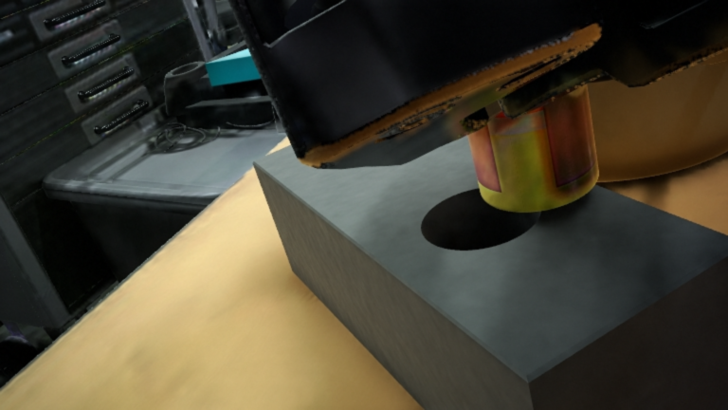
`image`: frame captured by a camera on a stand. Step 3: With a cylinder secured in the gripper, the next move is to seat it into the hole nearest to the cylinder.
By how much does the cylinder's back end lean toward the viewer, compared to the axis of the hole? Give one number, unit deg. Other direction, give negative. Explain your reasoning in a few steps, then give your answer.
Lower end at [538, 184]
10 mm back along its center line: [531, 145]
If it were straight, that would be at [532, 145]
The difference has a component of 0.2 px away from the viewer
At about 1.9 px/mm, that's 0.2 / 1.9 = 0.1 mm
Its back end leans asin(0.1 / 10) = 1° that way, so its lower end points toward the viewer
Answer: -1
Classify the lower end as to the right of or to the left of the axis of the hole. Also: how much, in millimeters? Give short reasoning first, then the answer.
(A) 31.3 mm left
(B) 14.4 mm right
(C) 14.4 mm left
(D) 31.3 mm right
Lower end at [538, 184], hole at [479, 216]
Gap along the axis ≈ 2.5 mm
Pushed straight in, it lands at [540, 193]
Its miss has a component of 63.6 px to the right
Scale that way ≈ 4.42 px/mm
Offset = 63.6 / 4.42 = 14.4 mm
Answer: B
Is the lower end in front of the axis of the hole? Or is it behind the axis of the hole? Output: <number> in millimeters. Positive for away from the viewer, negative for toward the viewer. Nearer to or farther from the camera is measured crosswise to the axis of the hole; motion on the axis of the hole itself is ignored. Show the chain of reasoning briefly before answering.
Lower end at [538, 184], hole at [479, 216]
Gap along the axis ≈ 2.5 mm
Pushed straight in, it lands at [540, 193]
Its miss has a component of 11.9 px away from the viewer
Scale that way ≈ 2.14 px/mm
Offset = 11.9 / 2.14 = 5.6 mm
Answer: 5.6
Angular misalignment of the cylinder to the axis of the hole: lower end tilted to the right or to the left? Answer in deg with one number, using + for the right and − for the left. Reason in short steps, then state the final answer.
Lower end at [538, 184]
10 mm back along its center line: [531, 145]
If it were straight, that would be at [532, 145]
The difference has a component of 0.6 px to the left
At about 4.59 px/mm, that's 0.6 / 4.59 = 0.1 mm
Its back end leans asin(0.1 / 10) = 1° that way, so its lower end points to the right
Answer: 1
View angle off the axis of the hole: 60°
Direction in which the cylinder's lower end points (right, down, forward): [0.27, 0.86, 0.44]
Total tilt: 1°
